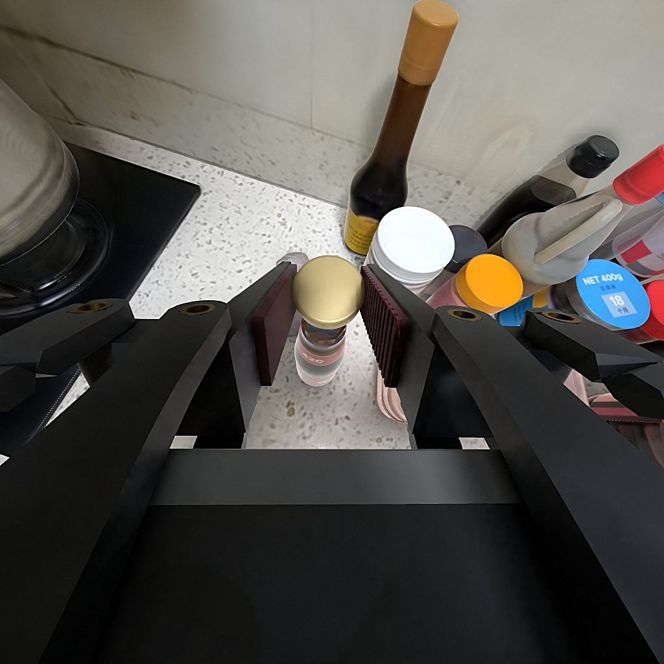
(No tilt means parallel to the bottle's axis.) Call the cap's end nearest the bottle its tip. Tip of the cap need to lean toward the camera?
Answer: Yes

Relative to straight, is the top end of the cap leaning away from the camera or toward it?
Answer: It leans 9 degrees toward the camera.
